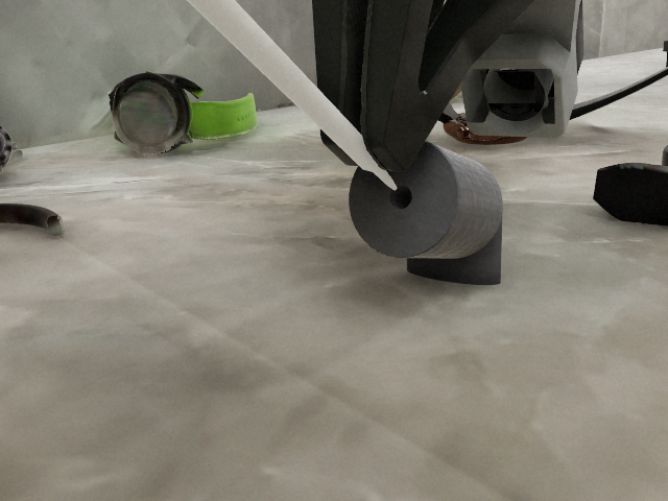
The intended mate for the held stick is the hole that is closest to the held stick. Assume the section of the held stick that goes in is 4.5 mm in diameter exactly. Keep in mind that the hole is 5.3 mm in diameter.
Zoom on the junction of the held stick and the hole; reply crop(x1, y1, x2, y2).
crop(330, 130, 440, 240)
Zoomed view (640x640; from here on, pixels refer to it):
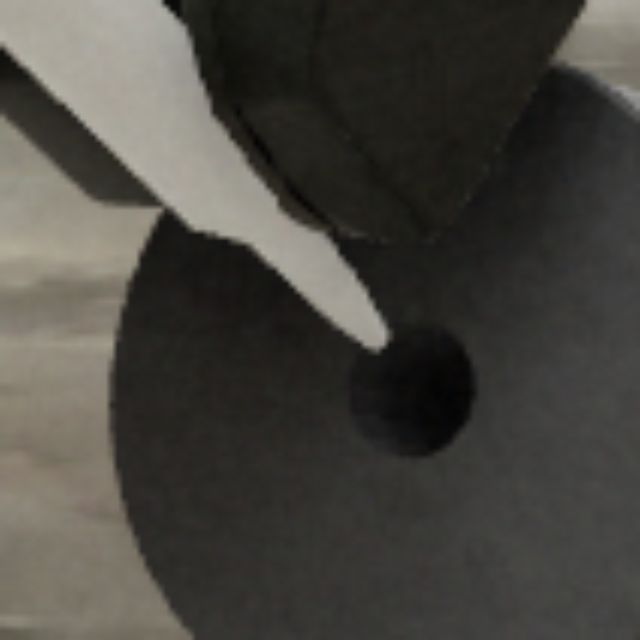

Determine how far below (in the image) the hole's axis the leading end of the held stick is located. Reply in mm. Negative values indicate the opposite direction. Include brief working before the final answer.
Leading end at [378, 338], hole at [410, 389]
Gap along the axis ≈ 2.8 mm
Pushed straight in, it lands at [409, 345]
Its miss has a component of 42.9 px toward the top of the picture
Scale that way ≈ 26.34 px/mm
Offset = 42.9 / 26.34 = 1.6 mm
Final answer: -1.6

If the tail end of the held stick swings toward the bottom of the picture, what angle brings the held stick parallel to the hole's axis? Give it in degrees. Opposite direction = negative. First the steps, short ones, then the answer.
Leading end at [378, 338]
20 mm back along its center line: [160, 116]
If it were straight, that would be at [126, 281]
The difference has a component of 169.4 px toward the top of the picture
At about 30.41 px/mm, that's 169.4 / 30.41 = 5.6 mm
Its tail end leans asin(5.6 / 20) = 16° that way, so its leading end points toward the bottom of the picture
Final answer: +16

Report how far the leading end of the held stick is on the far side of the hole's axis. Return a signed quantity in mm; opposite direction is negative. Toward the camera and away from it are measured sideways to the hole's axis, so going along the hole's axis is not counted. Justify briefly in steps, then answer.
Leading end at [378, 338], hole at [410, 389]
Gap along the axis ≈ 2.8 mm
Pushed straight in, it lands at [409, 345]
Its miss has a component of 10.7 px further from the camera
Scale that way ≈ 23.61 px/mm
Offset = 10.7 / 23.61 = 0.5 mm
Final answer: +0.5
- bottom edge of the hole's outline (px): [395, 459]
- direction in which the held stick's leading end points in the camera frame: [0.44, 0.29, 0.85]
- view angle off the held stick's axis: 31 degrees
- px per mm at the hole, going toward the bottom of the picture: 26.3
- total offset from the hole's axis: 1.7 mm
